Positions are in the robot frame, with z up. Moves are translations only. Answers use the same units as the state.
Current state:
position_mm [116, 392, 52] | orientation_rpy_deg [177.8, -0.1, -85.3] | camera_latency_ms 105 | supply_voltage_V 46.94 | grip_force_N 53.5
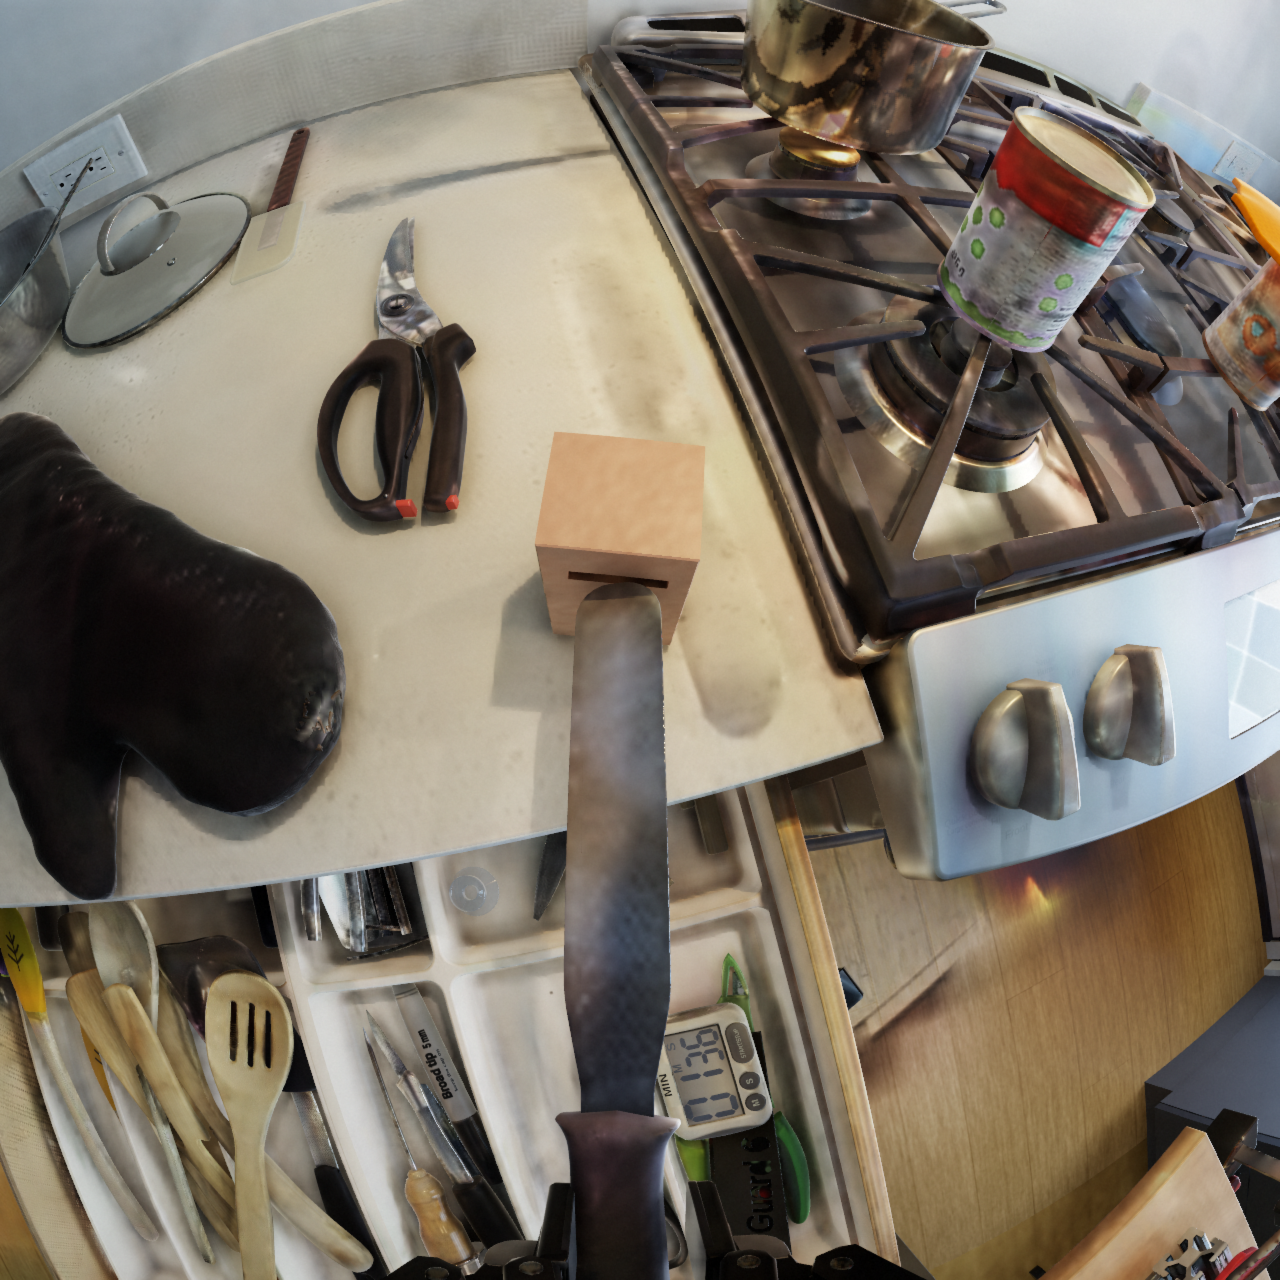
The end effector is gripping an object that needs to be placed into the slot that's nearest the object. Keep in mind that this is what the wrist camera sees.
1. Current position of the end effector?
[116, 392, 52]
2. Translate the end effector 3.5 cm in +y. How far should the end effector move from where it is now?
[0, 35, 0]
